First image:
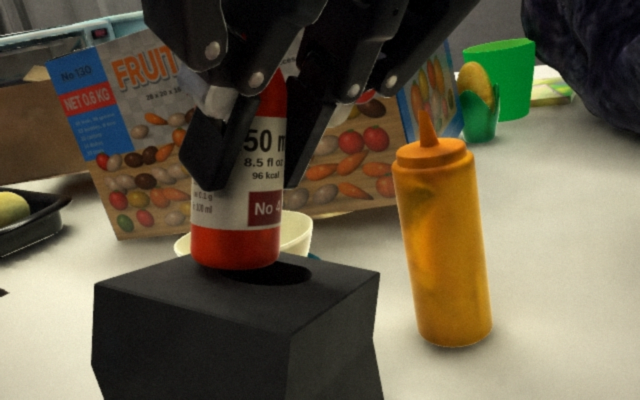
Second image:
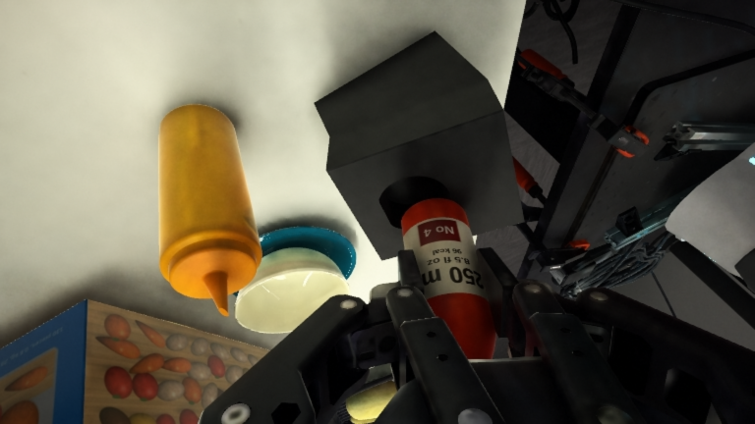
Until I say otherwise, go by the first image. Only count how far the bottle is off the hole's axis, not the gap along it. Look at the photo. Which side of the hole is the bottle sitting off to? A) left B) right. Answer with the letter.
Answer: A

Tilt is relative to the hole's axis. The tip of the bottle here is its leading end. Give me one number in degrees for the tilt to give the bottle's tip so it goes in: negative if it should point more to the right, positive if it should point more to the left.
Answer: +3°

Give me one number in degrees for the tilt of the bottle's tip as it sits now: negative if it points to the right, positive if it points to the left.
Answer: -3°
